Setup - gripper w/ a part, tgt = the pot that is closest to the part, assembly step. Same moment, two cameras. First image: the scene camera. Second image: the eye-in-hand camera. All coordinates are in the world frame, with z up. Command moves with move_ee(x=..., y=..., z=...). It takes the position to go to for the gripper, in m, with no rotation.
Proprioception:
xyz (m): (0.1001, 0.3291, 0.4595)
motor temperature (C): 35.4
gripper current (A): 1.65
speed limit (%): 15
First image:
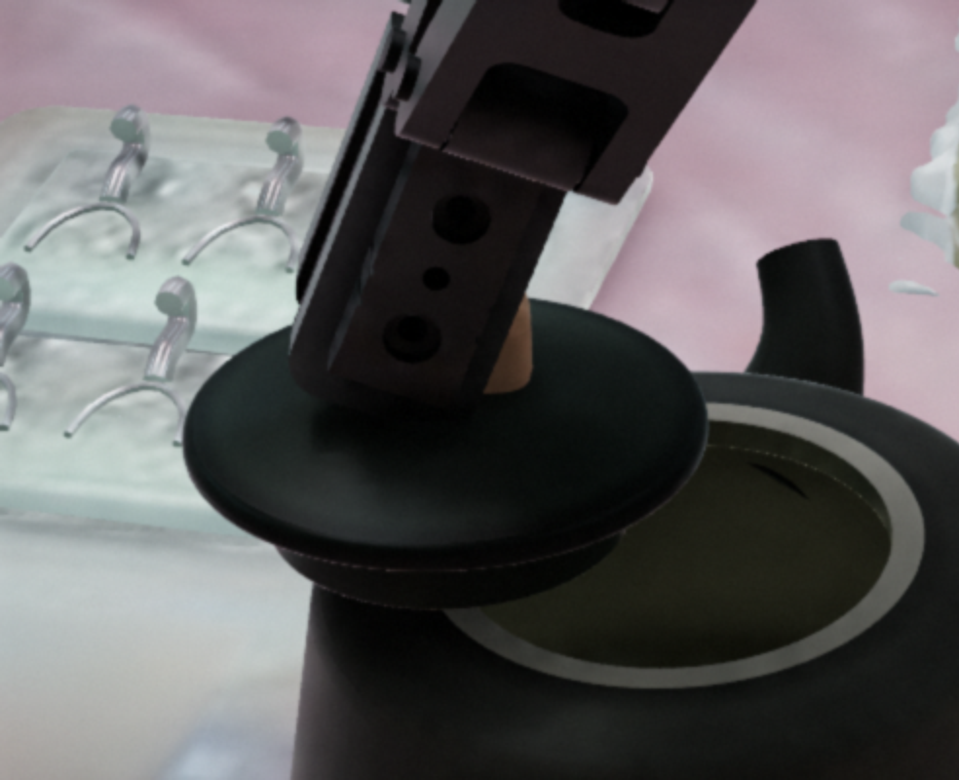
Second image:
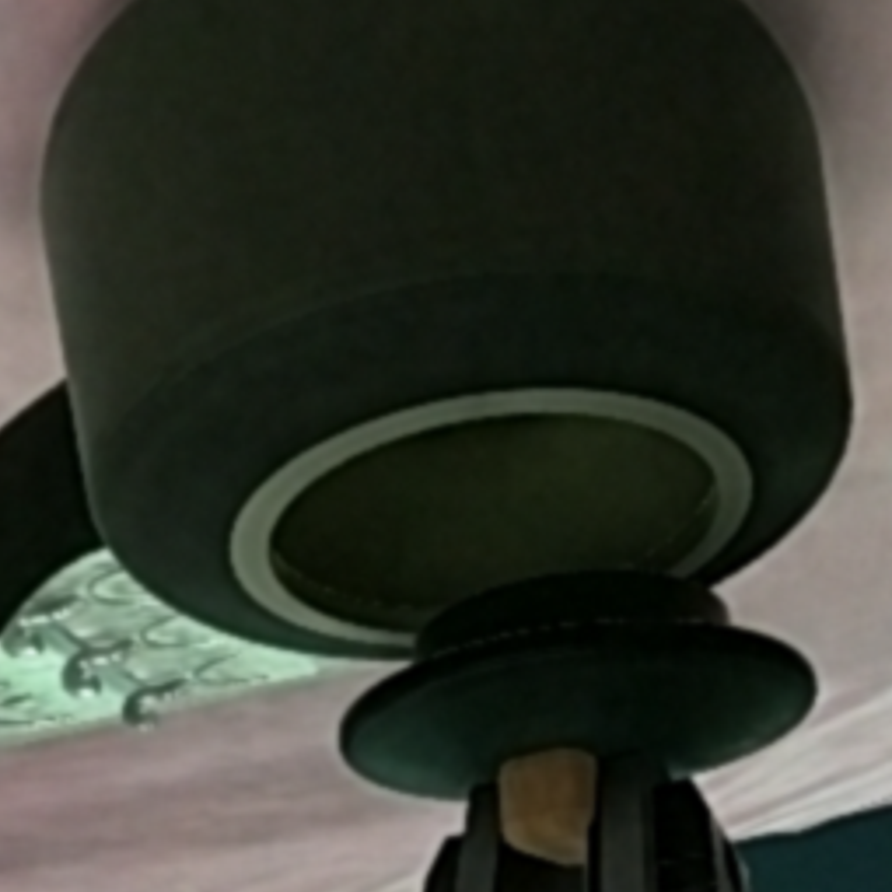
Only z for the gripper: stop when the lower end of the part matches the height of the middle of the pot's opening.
move_ee(x=0.1001, y=0.3291, z=0.4564)
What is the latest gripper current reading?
1.65 A
